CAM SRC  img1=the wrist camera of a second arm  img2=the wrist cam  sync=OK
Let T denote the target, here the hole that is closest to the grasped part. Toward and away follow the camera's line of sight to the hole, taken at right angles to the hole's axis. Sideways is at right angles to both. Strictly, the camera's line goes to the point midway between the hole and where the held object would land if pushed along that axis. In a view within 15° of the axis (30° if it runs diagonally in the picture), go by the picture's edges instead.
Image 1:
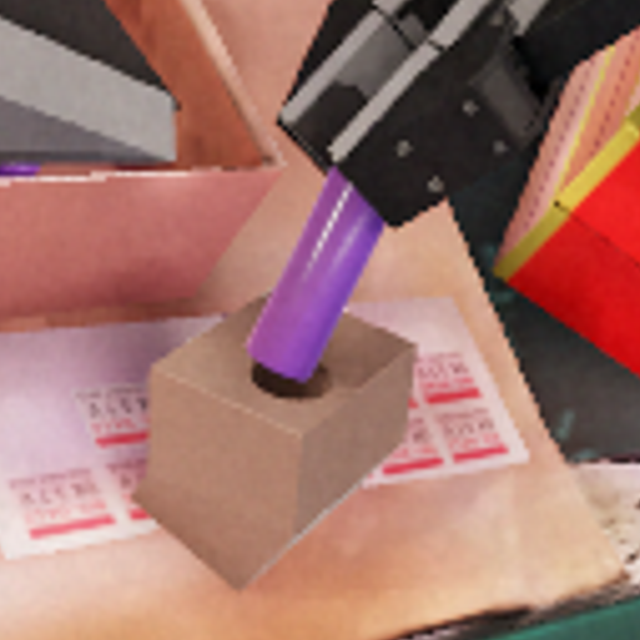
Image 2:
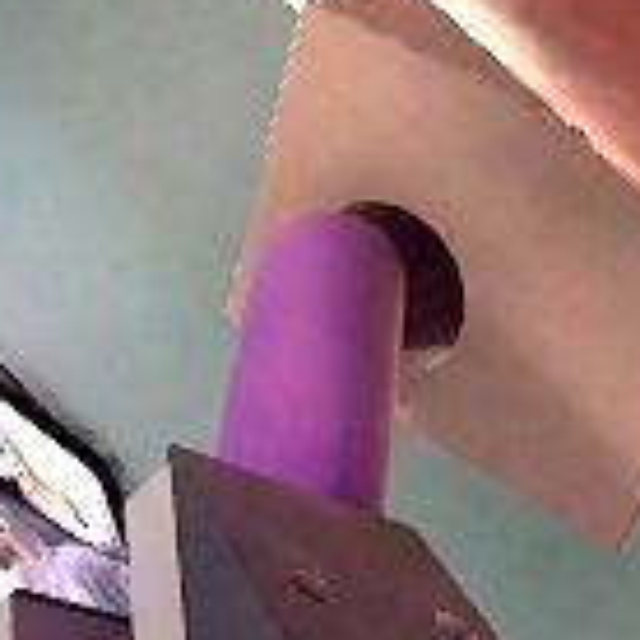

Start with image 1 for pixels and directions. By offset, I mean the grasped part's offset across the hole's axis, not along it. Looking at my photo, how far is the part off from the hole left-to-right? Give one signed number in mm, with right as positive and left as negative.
-4.2 mm

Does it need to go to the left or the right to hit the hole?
right

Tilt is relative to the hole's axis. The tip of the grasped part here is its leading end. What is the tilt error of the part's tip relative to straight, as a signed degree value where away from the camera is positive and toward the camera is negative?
-22°

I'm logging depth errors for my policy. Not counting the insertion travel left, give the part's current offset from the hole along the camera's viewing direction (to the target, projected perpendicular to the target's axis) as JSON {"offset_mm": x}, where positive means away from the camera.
{"offset_mm": -3.4}

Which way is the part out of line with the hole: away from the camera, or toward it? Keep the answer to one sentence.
It is out of line toward the camera.

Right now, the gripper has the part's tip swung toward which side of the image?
Left
